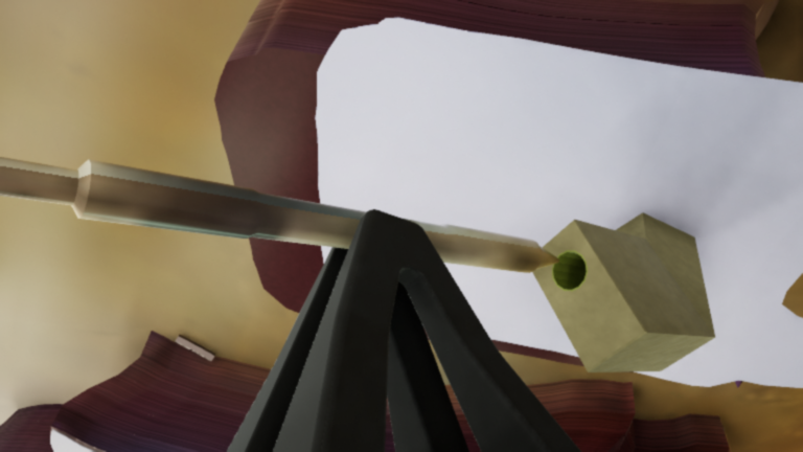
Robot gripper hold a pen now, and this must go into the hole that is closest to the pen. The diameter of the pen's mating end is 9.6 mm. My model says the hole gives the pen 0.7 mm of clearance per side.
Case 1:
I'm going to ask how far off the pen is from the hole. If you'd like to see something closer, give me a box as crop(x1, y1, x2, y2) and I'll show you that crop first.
crop(470, 190, 610, 330)
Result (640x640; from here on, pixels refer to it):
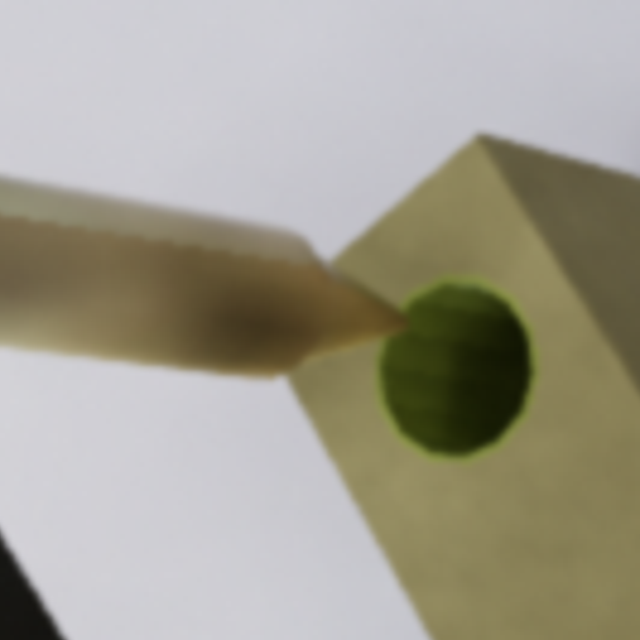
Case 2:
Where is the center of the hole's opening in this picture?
(454, 369)
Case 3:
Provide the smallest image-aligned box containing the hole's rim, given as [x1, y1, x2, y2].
[381, 283, 531, 456]
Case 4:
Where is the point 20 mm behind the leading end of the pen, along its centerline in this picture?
(189, 290)
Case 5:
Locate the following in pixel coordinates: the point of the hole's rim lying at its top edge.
(470, 282)
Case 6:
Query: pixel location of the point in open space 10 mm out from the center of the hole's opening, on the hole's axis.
(360, 352)
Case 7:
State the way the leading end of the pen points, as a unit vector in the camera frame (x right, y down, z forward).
[0.79, 0.13, 0.60]
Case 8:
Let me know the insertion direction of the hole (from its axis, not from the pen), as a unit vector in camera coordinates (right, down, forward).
[0.75, 0.15, 0.65]
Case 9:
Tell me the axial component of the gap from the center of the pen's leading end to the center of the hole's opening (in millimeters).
0.8
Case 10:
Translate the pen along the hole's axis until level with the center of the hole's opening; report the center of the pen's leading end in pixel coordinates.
(410, 324)
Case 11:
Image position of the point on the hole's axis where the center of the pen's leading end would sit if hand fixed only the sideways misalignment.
(447, 368)
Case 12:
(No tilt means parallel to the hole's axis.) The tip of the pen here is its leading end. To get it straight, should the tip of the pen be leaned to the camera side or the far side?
Lean it 3.2° to the far side.
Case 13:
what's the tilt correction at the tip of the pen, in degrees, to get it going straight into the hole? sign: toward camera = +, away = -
-3.2°
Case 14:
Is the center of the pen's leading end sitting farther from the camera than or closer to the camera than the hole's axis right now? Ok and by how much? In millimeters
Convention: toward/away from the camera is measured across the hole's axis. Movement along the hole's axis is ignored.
3.8 mm farther
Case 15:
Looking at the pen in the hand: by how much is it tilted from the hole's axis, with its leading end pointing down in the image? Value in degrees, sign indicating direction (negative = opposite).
-1.4
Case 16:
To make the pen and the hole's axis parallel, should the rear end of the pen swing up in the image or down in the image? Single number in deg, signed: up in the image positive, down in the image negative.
+1.4
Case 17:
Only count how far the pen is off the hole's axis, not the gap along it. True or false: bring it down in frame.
True
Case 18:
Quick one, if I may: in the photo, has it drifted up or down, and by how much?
Up, 2.3 mm
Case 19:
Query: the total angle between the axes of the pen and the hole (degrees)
3.5
